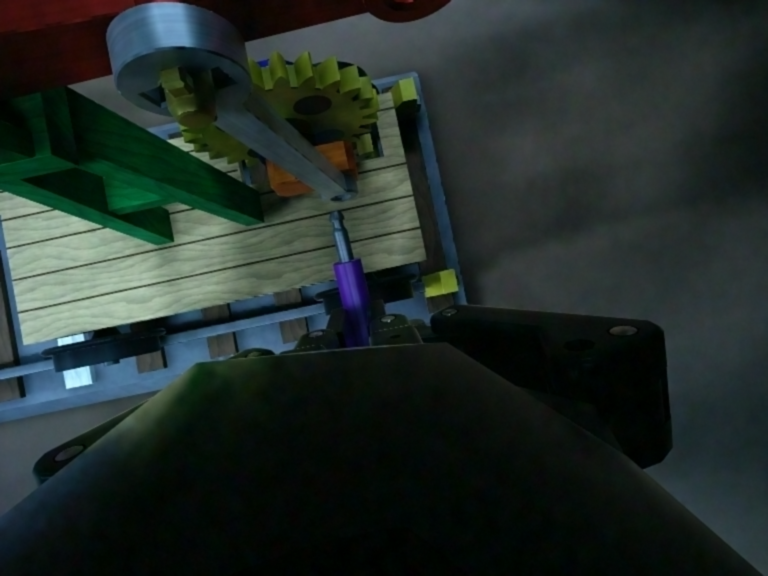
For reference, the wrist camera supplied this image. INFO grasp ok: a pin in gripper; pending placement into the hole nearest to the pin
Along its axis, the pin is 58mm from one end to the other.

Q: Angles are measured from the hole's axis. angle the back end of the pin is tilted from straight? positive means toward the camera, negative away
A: -12°

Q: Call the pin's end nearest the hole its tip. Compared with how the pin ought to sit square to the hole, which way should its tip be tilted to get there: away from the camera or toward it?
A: Away from the camera

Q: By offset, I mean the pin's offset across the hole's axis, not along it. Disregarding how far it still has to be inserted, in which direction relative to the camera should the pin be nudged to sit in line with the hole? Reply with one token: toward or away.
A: away

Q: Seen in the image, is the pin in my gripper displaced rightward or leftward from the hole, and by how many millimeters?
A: Leftward, 3.2 mm

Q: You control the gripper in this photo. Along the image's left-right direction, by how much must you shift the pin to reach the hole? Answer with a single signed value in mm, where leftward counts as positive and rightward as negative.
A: -3.2 mm

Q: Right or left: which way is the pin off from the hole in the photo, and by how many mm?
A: Left, 3.2 mm
